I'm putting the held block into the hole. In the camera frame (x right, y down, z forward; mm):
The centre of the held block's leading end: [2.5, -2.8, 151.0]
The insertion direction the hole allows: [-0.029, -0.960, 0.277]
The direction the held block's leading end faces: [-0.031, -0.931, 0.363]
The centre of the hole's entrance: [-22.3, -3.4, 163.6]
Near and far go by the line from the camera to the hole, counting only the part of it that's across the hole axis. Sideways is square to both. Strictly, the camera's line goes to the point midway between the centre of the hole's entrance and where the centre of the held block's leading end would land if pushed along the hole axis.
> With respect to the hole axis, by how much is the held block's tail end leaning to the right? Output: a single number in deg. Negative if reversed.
0
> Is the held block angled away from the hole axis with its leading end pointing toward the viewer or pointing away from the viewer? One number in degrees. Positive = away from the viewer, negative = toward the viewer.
5
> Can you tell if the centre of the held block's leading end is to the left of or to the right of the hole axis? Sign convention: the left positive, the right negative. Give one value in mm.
-23.9
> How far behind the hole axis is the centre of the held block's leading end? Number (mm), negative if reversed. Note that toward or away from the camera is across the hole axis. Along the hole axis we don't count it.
-13.4
